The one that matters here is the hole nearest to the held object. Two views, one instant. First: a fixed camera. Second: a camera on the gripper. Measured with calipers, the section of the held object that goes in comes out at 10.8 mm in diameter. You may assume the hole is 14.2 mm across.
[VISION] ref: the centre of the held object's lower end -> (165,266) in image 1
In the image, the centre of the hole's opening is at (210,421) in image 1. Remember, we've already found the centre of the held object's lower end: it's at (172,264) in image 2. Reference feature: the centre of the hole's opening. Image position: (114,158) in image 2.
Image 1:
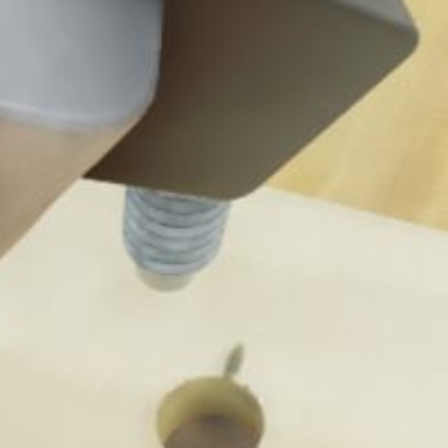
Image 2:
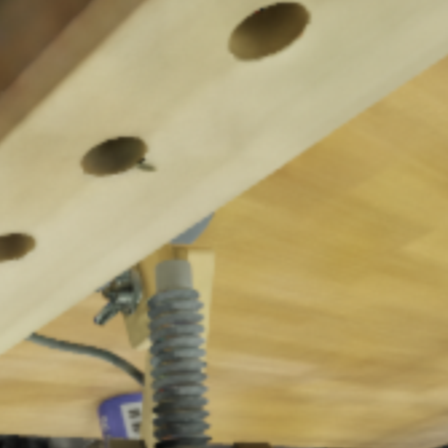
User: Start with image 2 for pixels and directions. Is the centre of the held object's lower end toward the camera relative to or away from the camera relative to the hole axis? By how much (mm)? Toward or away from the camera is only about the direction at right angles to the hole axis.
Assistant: Toward, 1.8 mm
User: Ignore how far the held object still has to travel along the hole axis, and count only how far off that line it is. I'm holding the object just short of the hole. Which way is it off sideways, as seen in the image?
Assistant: Right.
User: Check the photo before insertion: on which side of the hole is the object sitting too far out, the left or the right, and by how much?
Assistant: The right, 5.7 mm
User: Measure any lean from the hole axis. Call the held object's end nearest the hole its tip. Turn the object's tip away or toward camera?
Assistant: away
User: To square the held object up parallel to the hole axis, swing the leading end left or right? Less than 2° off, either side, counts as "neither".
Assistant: Left
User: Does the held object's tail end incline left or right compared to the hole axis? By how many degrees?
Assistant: Left, 12°
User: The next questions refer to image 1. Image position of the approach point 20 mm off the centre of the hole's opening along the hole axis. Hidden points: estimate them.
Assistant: (207,334)
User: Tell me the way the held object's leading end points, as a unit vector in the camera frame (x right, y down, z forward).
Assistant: [-0.17, 0.51, 0.84]
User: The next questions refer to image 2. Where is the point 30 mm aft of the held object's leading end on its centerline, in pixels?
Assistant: (180,410)
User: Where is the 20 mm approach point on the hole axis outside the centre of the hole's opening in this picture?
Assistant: (136,239)
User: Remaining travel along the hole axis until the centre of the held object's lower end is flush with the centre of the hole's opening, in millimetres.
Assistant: 28.5 mm
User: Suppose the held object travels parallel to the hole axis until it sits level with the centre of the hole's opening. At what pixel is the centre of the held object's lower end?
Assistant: (139,145)
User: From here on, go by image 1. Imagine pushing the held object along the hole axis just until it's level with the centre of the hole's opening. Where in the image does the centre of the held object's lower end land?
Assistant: (176,398)
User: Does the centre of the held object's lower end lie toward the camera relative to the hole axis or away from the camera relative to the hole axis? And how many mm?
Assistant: Away, 4.0 mm
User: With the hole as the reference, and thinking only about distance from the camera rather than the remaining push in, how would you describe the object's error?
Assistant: Further from the camera than the target
